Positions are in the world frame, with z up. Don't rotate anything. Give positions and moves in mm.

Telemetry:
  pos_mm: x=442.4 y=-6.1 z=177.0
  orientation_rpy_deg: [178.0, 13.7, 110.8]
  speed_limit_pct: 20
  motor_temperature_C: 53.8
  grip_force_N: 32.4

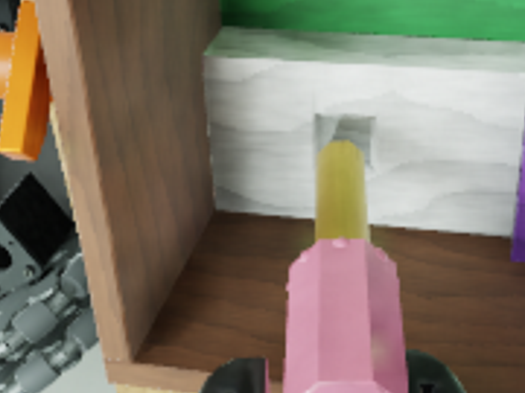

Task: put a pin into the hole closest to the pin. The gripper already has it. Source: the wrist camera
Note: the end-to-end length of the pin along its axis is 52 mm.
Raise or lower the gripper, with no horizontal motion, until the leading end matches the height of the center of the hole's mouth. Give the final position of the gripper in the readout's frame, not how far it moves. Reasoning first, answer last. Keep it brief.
Now at x=442.4 y=-6.1 z=177.0
Move by x=0.0 y=0.0 z=-8.7
x: 442.4 + 0.0 = 442.4
y: -6.1 + 0.0 = -6.1
z: 177.0 - 8.7 = 168.3
=> x=442.4 y=-6.1 z=168.3
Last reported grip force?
32.4 N
